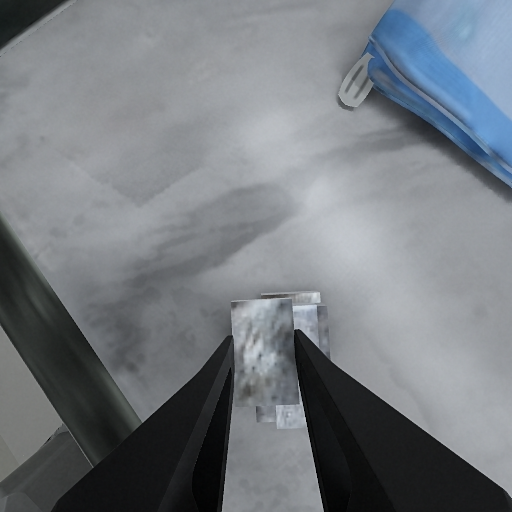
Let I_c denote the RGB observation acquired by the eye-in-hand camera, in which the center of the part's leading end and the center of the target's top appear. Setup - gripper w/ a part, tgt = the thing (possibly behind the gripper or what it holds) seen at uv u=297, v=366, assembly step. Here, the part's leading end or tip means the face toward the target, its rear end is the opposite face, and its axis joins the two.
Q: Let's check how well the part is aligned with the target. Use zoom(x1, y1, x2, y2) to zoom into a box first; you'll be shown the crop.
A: zoom(120, 190, 430, 500)
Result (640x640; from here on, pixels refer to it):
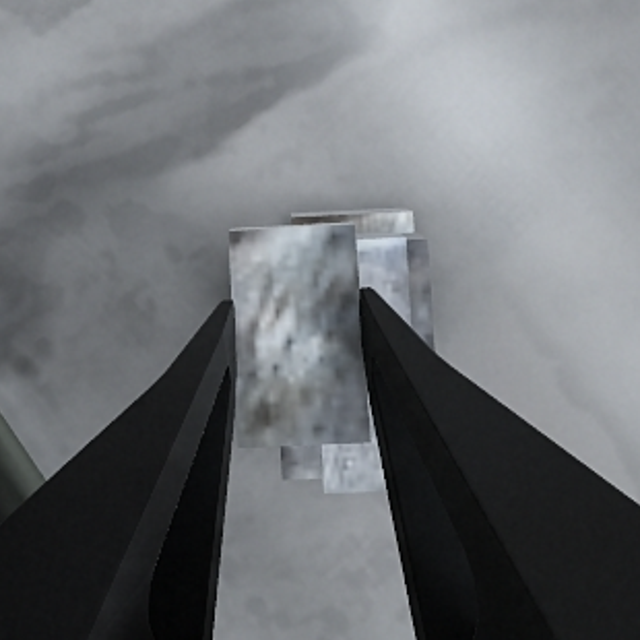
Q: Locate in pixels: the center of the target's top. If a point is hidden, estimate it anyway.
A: (365, 364)
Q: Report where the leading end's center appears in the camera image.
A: (297, 327)
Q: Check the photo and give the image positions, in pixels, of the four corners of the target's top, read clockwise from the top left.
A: (310, 240), (406, 236), (421, 491), (323, 494)
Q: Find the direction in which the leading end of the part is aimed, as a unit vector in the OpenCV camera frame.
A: [0.03, 0.09, 1.00]
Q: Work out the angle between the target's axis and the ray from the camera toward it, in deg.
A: 27
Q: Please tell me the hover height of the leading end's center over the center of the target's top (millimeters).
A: 18
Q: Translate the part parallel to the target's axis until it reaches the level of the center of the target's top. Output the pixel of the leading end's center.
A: (296, 303)
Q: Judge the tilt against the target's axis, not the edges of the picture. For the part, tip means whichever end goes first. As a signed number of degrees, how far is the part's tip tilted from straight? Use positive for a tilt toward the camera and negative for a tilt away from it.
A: -3°
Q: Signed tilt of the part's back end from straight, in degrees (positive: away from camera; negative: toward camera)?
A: -3°
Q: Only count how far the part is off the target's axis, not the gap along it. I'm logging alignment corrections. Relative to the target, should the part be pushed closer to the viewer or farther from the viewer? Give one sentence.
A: It should be pushed farther from the viewer.
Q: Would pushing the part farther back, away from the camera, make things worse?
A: No
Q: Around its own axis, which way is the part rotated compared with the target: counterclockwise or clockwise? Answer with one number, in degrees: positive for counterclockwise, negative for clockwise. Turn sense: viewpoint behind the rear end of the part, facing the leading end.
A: +1
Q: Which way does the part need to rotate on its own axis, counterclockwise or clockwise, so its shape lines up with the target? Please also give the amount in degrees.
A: 1 degree clockwise
